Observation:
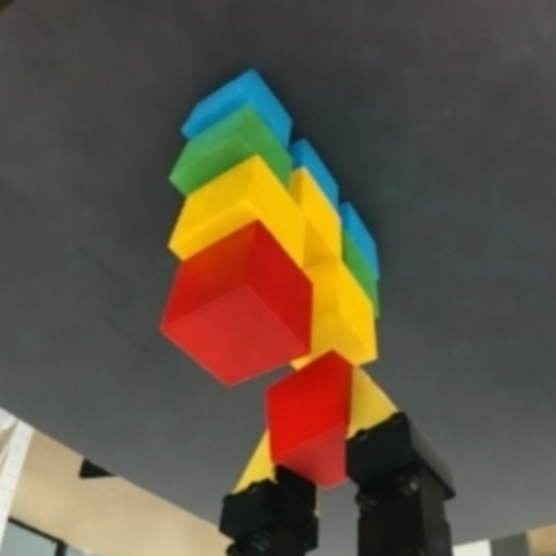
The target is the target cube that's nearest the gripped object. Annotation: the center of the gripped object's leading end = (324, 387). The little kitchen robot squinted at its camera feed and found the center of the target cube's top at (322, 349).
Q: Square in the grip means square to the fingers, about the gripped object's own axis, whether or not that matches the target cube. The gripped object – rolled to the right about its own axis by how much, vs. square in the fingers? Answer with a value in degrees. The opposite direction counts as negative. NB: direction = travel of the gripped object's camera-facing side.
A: 0
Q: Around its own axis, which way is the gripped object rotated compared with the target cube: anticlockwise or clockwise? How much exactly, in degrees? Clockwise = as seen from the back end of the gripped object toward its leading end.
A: Anticlockwise, 8 degrees
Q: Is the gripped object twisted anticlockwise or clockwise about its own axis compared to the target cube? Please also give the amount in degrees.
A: Anticlockwise, 8 degrees
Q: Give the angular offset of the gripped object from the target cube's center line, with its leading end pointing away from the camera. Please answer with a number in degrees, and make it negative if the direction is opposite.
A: +1
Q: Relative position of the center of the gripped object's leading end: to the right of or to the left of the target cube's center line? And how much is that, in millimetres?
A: Right, 0.7 mm
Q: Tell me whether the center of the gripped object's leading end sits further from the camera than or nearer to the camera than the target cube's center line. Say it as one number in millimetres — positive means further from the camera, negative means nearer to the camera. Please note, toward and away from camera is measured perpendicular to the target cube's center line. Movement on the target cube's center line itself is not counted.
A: +4.3
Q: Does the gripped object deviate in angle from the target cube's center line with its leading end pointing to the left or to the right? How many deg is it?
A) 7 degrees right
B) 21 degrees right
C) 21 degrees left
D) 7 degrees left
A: D
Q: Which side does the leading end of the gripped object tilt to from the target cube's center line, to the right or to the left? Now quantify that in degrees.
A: Left, 7 degrees
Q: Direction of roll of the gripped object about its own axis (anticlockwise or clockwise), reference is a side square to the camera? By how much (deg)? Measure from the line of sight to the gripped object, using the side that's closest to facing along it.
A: Anticlockwise, 33 degrees
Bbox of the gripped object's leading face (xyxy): [264, 346, 382, 421]
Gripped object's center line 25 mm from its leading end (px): (333, 448)
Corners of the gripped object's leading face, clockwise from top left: (264, 388), (332, 346), (382, 386), (317, 421)
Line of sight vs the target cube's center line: 49 degrees
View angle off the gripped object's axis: 53 degrees
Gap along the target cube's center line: 13.9 mm
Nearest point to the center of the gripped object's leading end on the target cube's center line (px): (322, 380)
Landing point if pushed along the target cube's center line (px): (324, 357)
